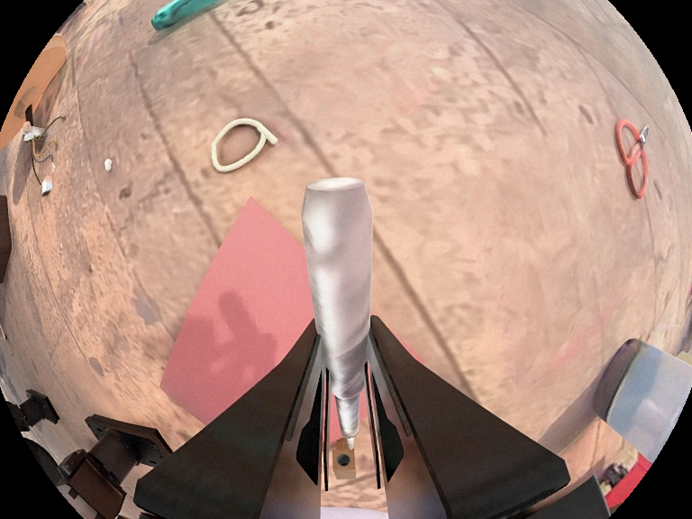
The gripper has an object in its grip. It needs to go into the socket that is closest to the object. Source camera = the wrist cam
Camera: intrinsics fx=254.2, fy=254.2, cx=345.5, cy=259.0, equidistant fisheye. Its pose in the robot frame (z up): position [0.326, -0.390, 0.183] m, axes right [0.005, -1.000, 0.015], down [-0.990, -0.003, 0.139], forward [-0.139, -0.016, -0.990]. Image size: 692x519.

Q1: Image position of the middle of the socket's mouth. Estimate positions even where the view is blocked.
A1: [343, 460]
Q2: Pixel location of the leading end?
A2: [350, 446]
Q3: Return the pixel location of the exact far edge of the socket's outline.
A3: [342, 454]
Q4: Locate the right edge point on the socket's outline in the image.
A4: [349, 459]
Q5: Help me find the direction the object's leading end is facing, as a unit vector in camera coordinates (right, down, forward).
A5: [0.03, 0.86, 0.50]
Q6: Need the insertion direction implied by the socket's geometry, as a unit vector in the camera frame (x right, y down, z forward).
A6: [0.03, 0.86, 0.51]
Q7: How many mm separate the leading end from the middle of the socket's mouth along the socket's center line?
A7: Can't tell exactly when looking along the axis: about 4 to 26 mm. A look from the side would settle it.
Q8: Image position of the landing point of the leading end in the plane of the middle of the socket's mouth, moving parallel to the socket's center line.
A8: [351, 450]
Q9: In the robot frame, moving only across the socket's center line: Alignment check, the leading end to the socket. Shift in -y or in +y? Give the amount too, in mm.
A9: +y, 5.6 mm
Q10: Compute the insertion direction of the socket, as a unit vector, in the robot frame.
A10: [-0.92, -0.04, -0.38]
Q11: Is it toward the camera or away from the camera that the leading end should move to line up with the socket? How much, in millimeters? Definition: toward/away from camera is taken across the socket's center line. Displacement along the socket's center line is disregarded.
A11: toward, 7.1 mm
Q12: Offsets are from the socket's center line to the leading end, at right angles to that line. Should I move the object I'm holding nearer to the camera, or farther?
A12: I should move it nearer.
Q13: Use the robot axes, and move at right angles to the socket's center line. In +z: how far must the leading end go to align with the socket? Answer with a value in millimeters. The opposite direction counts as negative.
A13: 7.0
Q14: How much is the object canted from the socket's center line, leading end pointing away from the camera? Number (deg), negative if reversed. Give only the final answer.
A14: 0
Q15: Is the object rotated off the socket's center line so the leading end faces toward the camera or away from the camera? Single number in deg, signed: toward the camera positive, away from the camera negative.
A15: 0
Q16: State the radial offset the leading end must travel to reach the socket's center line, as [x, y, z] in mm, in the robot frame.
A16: [-3.2, 5.6, 7.0]
